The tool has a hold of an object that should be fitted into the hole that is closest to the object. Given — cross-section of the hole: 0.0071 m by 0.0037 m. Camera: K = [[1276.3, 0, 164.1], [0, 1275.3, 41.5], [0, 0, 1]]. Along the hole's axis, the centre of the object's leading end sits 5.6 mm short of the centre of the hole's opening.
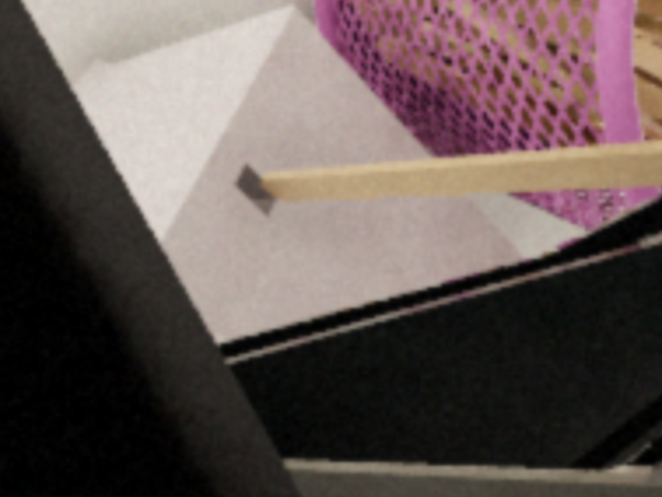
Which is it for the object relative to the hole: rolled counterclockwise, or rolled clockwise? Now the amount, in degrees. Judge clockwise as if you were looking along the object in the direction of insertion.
Can't tell exactly from this view: somewhere between 26° clockwise and 7° counterclockwise. A closer look or another angle would help.
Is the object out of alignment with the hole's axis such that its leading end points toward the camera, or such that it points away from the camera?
away
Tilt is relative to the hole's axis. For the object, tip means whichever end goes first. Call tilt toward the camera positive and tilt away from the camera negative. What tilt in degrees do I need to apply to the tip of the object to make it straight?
+11°
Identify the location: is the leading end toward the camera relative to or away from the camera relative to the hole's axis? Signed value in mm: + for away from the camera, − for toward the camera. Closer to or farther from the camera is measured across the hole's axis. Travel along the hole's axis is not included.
-2.6
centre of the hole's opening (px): [257, 190]
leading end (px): [269, 187]
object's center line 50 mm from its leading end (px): [536, 171]
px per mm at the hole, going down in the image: 7.3
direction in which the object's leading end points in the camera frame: [-0.46, 0.13, 0.88]
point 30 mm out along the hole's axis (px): [421, 161]
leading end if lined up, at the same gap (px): [284, 185]
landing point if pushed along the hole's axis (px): [242, 192]
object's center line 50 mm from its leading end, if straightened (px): [591, 131]
